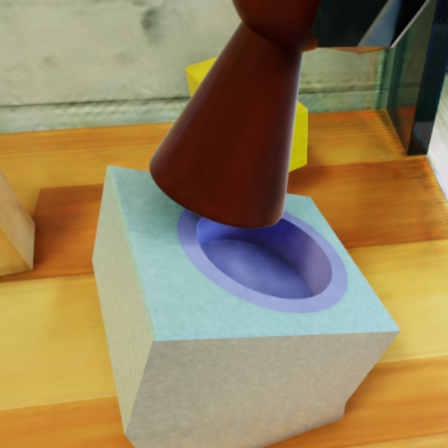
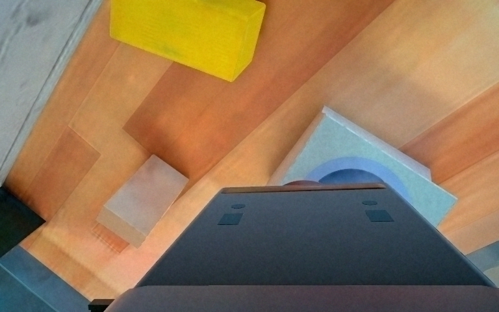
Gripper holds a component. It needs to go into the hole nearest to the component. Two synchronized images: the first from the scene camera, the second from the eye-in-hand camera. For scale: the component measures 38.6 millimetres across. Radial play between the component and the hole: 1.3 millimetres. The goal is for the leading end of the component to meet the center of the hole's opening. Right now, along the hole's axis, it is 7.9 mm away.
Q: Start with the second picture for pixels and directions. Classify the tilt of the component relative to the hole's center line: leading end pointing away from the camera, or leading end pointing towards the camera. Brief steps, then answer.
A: Leading end at [304, 224]
10 mm back along its center line: [304, 231]
If it were straight, that would be at [304, 232]
The difference has a component of 1.1 px towards the camera
At about 2.45 px/mm, that's 1.1 / 2.45 = 0.4 mm
Its back end leans asin(0.4 / 10) = 2° that way, so its leading end points away from the camera
So: Away
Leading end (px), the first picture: [218, 189]
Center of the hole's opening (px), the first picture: [267, 248]
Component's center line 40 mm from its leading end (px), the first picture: [270, 42]
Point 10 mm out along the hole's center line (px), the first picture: [279, 220]
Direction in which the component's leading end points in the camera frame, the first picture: [-0.41, 0.72, 0.56]
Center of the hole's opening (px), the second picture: [350, 215]
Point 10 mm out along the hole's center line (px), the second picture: [353, 221]
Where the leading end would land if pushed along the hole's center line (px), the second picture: [304, 219]
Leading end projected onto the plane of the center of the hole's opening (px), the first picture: [211, 212]
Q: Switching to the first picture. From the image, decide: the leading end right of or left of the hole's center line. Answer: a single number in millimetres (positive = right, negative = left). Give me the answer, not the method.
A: -18.8
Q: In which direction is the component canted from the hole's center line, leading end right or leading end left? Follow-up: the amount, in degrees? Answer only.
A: Left, 1°
